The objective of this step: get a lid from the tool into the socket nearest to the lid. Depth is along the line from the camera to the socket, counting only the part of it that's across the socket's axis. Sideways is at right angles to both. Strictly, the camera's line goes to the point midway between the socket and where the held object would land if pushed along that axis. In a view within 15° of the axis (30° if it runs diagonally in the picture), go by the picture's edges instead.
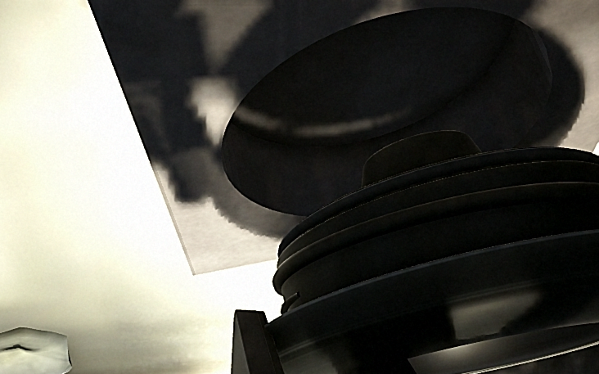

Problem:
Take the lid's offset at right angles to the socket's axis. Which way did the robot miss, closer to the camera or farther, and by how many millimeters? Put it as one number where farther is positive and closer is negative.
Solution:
-0.9 mm

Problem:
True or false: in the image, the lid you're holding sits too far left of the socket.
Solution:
False

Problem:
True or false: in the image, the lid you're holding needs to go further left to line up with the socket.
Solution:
True

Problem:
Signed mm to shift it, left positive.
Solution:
5.1 mm

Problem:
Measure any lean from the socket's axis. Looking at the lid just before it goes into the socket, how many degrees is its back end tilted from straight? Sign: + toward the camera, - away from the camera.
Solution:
-11°
